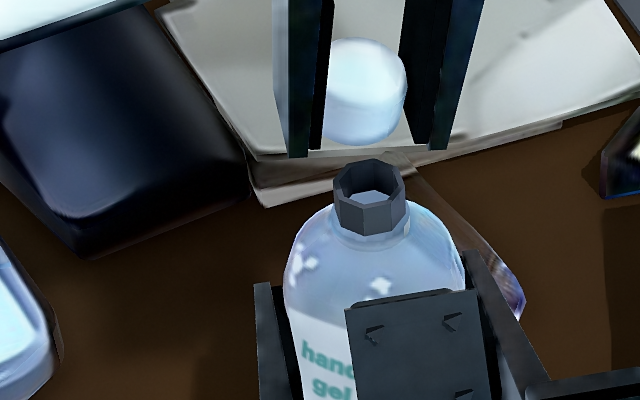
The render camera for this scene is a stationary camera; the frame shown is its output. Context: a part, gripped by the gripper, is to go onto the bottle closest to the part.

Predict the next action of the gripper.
Swing the part's tail end 10 degrees to the left and 10 degrees away from the viewer, pivoting on its lower end. Move the part 2.6 mm to the right and 2.9 mm away from the viewer. Then slide it straight on.
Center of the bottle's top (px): (368, 182)
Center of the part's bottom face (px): (352, 107)
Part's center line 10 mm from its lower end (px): (358, 78)
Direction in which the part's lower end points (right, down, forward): [-0.11, 0.58, 0.80]
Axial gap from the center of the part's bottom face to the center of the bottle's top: 26.5 mm
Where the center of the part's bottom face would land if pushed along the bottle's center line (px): (358, 191)
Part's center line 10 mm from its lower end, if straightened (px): (350, 72)
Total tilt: 14 degrees
